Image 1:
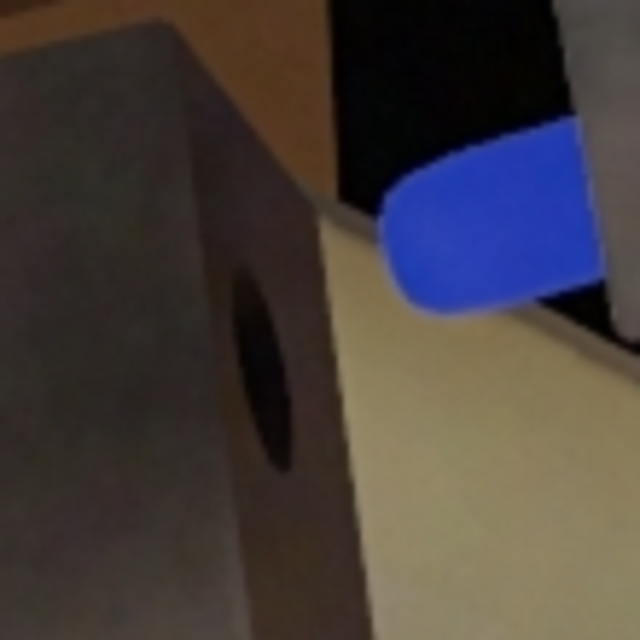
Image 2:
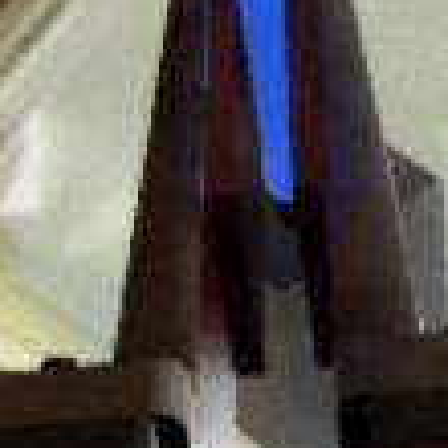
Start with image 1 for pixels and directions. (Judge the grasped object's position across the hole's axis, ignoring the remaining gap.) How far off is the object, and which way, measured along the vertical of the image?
3.3 mm toward the top
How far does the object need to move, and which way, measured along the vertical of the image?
3.3 mm toward the bottom
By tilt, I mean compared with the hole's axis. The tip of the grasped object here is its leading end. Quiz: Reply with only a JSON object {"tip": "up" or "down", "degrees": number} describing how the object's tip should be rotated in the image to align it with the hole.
{"tip": "up", "degrees": 4}
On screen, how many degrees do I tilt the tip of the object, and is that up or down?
4°, up
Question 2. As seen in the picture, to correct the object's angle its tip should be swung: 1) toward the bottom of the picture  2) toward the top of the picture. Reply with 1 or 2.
2
